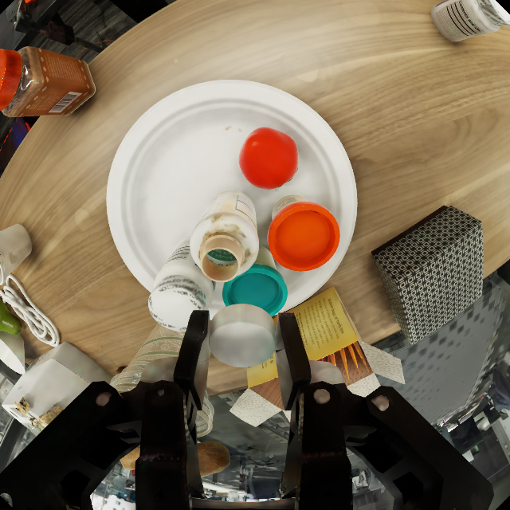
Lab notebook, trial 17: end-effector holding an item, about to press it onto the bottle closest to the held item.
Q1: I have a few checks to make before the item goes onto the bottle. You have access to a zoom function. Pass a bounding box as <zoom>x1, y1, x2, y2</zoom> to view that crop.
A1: <zoom>140, 210, 320, 390</zoom>
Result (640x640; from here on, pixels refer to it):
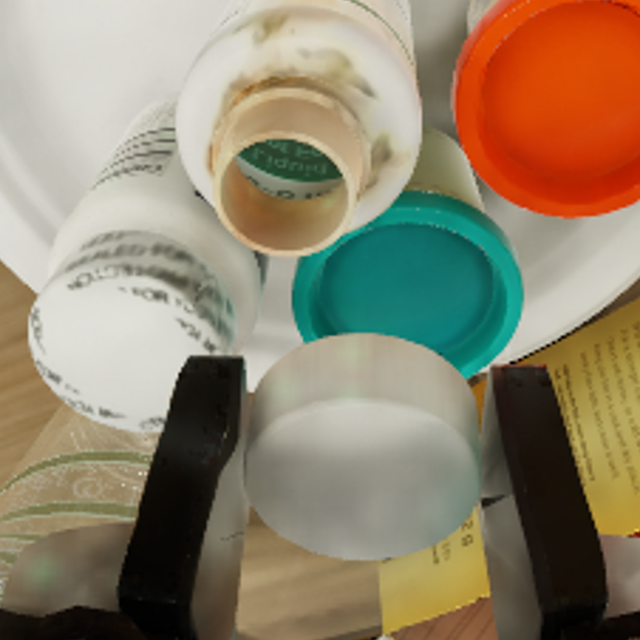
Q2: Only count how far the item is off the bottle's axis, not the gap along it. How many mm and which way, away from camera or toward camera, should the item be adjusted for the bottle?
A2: 9 mm toward the camera.
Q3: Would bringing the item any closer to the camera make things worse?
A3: No
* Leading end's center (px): (364, 421)
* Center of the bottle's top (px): (283, 197)
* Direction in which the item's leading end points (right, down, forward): [-0.02, -0.43, 0.90]
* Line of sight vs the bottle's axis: 30°
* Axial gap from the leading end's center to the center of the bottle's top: 35 mm
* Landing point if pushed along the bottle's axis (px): (370, 259)
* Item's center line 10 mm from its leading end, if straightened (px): (361, 483)
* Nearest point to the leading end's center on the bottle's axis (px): (250, 351)
